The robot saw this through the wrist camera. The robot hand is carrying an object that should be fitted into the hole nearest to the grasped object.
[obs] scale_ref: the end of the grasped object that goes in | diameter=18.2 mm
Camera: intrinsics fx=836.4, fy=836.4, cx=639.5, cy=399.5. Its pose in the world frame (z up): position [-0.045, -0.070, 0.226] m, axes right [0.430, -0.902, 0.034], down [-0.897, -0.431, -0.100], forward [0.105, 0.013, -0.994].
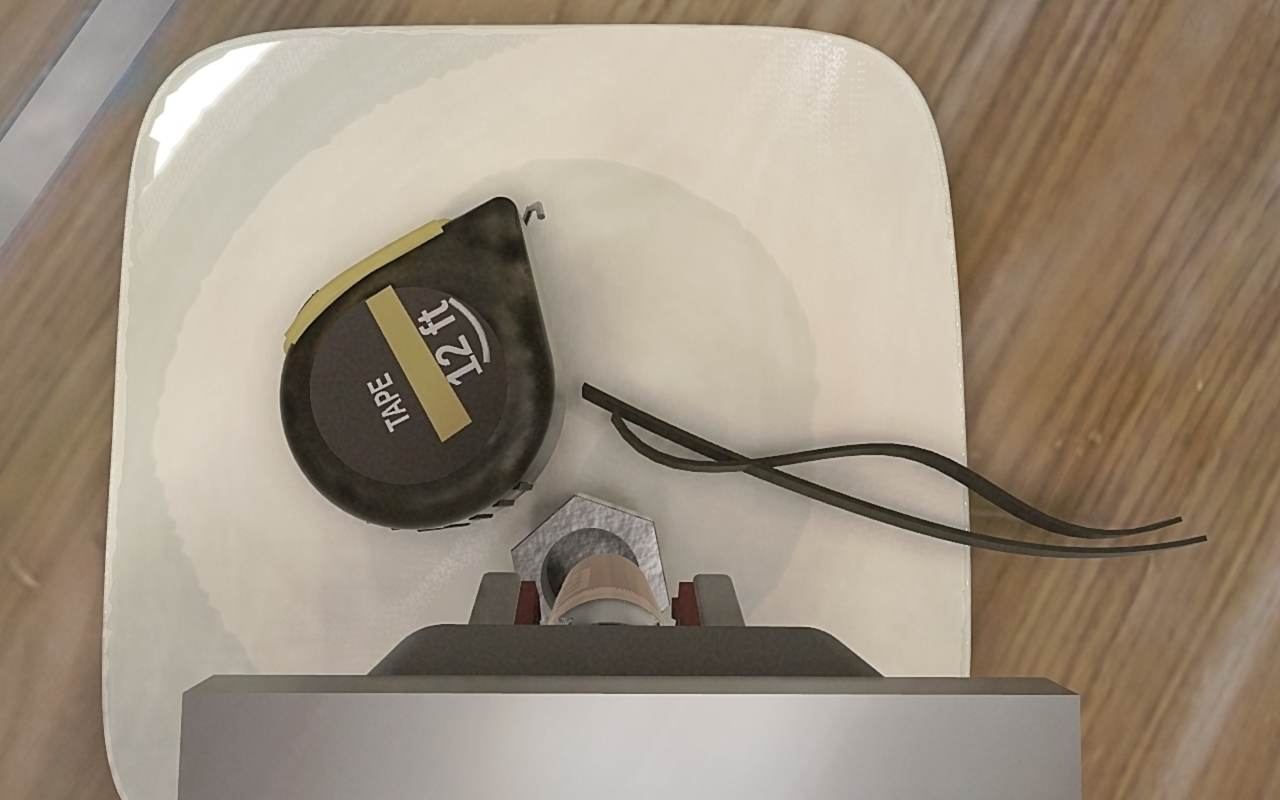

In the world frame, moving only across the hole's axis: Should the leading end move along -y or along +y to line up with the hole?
+y
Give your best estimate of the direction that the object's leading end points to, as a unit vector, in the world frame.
[0.01, 0.02, -1.00]
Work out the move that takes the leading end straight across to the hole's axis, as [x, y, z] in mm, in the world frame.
[1.3, 4.3, 0.0]
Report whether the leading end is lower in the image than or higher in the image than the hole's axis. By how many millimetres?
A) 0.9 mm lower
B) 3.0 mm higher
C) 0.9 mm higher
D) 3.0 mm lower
D
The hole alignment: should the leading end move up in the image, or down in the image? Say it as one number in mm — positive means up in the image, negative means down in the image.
3.0
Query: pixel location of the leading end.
[605, 598]
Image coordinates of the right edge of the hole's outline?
[640, 577]
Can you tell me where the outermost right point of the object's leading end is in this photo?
[651, 598]
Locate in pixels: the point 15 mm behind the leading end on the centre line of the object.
[606, 611]
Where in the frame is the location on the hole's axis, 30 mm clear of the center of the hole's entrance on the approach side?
[586, 597]
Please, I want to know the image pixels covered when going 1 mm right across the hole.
4.8
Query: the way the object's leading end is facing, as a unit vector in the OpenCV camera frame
[-0.04, 0.08, 1.00]
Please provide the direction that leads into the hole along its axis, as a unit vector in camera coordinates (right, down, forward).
[-0.03, 0.10, 0.99]
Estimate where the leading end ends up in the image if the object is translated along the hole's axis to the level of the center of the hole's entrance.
[606, 592]
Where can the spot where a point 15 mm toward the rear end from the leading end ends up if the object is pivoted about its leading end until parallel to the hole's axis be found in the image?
[605, 609]
